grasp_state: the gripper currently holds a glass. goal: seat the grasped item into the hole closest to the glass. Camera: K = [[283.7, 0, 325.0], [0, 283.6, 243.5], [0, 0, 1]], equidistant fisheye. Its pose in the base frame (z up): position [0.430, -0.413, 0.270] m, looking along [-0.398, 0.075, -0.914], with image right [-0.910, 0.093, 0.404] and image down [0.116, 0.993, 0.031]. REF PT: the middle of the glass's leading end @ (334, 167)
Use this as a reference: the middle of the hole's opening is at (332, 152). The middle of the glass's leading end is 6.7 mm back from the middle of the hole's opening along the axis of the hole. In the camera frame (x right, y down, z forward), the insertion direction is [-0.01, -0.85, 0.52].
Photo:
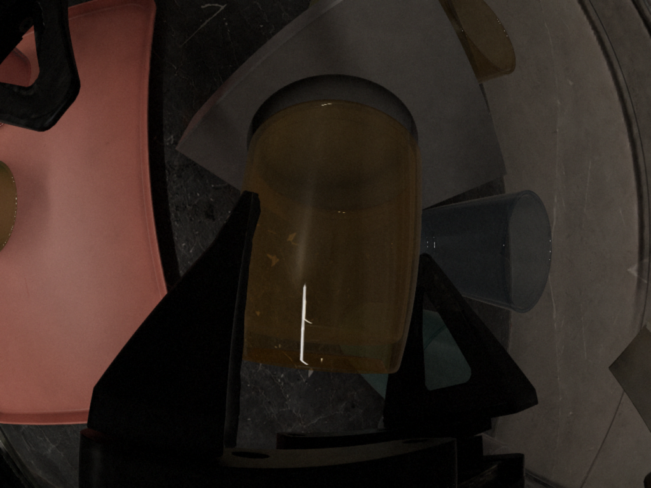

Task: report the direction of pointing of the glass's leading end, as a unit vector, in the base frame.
[-0.34, -0.86, -0.37]

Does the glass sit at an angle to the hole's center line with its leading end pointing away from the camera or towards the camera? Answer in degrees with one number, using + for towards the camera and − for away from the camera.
+7.2

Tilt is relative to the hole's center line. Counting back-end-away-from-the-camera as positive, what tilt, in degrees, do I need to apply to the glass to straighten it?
-7.2 degrees

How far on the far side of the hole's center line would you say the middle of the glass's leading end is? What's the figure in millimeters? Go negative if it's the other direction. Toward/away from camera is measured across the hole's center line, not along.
+3.9

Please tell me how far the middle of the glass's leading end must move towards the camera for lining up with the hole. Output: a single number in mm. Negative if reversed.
+3.9

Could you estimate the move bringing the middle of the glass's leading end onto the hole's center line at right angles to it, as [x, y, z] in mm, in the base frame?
[1.6, -2.3, 2.7]

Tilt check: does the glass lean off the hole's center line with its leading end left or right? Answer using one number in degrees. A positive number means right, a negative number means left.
+5.6

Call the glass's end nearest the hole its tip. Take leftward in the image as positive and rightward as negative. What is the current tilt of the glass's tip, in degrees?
-5.6°
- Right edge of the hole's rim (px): (416, 152)
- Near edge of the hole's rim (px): (329, 74)
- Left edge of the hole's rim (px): (249, 158)
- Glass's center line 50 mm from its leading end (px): (325, 263)
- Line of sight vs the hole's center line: 40.0°
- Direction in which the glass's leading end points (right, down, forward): [0.08, -0.91, 0.41]
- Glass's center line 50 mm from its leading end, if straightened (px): (337, 256)
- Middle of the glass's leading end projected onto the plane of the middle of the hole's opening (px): (333, 158)
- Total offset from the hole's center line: 3.9 mm
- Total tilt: 9.1°
